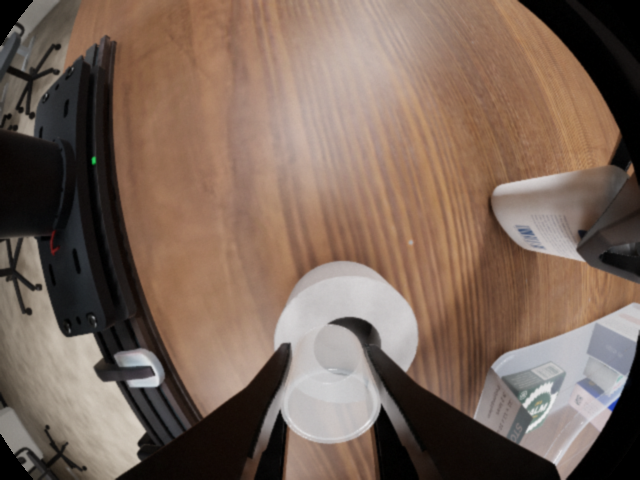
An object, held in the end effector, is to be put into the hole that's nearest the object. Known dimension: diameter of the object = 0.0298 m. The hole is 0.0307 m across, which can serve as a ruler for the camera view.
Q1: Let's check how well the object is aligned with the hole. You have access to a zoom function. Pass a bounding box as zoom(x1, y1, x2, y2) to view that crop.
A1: zoom(260, 300, 420, 460)
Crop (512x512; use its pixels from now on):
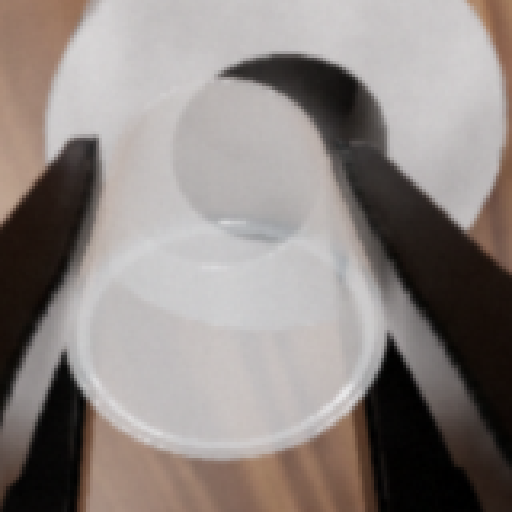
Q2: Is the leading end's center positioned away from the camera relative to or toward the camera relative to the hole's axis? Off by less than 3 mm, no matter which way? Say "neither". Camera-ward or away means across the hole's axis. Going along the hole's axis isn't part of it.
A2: neither
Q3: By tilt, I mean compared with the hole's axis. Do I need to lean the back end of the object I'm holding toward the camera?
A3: No.
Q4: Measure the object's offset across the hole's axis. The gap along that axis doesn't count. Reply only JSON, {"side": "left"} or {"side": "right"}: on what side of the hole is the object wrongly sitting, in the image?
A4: {"side": "left"}
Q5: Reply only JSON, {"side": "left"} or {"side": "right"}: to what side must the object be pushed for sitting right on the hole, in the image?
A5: {"side": "right"}
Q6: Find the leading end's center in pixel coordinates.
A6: (219, 177)
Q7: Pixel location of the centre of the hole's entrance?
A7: (281, 153)
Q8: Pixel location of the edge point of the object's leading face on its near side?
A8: (207, 77)
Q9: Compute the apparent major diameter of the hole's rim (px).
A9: 217
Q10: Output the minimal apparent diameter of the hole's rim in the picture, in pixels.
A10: 185
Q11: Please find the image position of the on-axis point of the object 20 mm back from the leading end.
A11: (222, 245)
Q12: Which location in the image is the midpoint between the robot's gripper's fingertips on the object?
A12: (219, 178)
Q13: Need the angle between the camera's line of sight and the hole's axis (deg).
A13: 28
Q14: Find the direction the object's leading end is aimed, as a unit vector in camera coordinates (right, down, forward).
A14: [0.02, 0.03, 1.00]
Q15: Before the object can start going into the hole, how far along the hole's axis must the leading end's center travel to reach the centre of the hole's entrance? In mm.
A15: 3.7 mm
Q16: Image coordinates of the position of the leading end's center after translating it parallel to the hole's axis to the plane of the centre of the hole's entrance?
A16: (219, 165)
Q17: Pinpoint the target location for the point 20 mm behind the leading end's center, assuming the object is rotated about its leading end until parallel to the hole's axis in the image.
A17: (222, 259)
